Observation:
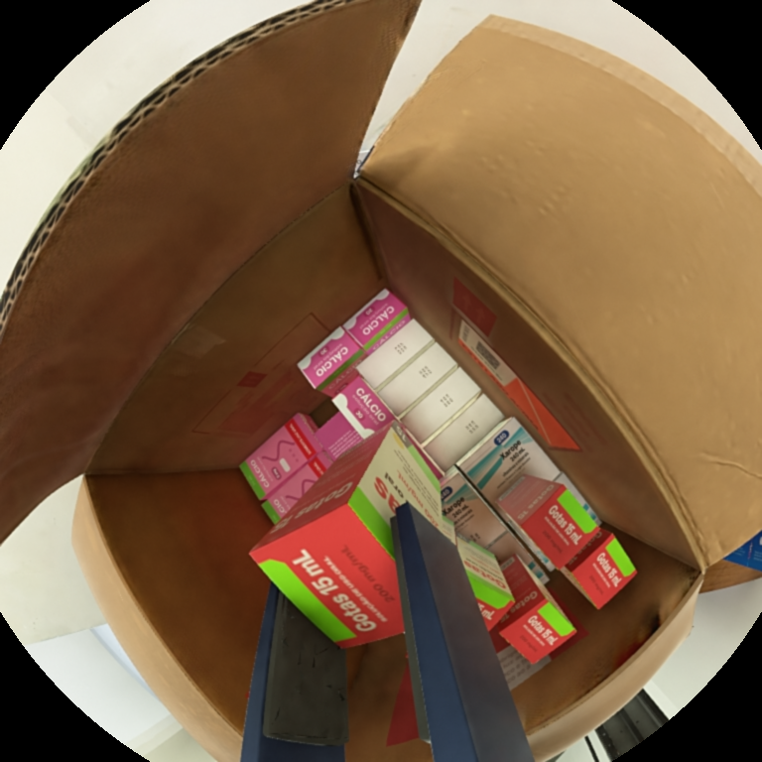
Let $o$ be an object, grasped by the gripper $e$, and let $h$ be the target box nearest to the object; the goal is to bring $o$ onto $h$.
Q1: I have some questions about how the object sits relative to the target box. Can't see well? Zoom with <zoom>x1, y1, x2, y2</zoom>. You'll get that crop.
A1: <zoom>200, 300, 550, 650</zoom>
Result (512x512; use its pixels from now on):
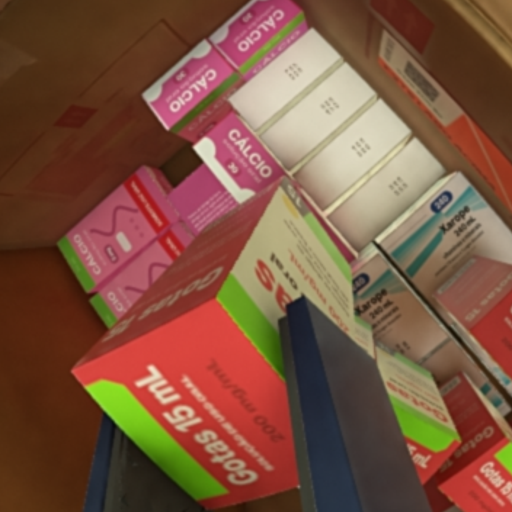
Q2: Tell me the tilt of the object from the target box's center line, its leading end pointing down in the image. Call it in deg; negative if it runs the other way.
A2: -17
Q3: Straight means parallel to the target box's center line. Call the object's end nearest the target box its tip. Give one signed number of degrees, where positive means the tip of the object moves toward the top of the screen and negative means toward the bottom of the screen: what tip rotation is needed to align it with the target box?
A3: -17
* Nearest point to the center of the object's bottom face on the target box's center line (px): x=264, y=256
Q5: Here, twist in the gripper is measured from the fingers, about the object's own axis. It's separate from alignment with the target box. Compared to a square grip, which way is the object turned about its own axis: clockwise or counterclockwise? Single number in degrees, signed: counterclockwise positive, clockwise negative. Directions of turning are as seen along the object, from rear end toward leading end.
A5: 0
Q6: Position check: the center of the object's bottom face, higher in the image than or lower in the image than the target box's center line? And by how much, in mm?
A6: Higher, 3.0 mm
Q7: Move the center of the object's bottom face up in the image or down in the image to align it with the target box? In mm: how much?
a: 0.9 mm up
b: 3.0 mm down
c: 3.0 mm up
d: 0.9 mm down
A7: b
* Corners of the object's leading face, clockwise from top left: x=205, y=225, x=285, y=173, x=351, y=268, x=271, y=313
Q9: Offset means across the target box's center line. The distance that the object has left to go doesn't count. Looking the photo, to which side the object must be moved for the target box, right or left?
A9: Left
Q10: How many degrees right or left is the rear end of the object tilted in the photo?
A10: 2° right.
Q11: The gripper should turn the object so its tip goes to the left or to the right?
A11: So the tip goes to the right.
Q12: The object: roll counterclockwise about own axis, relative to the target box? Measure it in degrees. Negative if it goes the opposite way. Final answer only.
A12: -7
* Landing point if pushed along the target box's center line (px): x=312, y=236
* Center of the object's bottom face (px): x=278, y=247
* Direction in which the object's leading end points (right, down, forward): [0.15, -0.07, 0.99]
